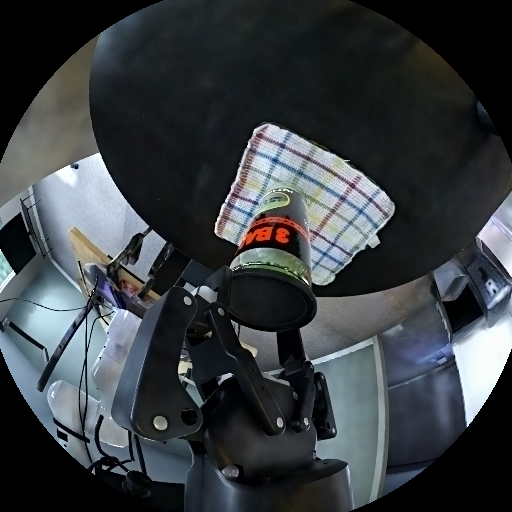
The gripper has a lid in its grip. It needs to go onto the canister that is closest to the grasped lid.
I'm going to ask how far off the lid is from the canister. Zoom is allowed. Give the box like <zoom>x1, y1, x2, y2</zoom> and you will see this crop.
<zoom>200, 220, 370, 390</zoom>
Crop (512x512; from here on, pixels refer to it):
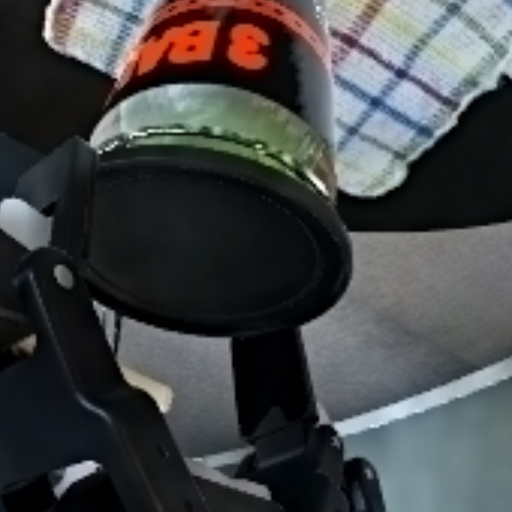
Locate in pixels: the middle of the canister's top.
[197, 238]
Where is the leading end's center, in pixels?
[193, 252]
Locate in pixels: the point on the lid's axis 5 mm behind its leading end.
[190, 268]
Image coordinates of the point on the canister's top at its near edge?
[219, 134]
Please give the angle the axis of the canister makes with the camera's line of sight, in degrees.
52.3°
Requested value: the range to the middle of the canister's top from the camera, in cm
15.1 cm
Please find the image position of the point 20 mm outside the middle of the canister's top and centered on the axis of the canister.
[184, 301]
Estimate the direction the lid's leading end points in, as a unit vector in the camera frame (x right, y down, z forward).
[0.20, -0.66, 0.72]
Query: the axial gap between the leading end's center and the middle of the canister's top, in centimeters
0.48 cm
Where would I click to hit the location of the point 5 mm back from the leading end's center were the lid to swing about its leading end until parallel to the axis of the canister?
[190, 267]
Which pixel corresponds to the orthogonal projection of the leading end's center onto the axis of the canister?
[194, 252]
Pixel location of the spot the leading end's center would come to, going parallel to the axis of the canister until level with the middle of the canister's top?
[197, 238]
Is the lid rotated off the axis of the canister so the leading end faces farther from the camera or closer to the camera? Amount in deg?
closer, 3.4°
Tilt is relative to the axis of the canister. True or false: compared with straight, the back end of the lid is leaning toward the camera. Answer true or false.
false
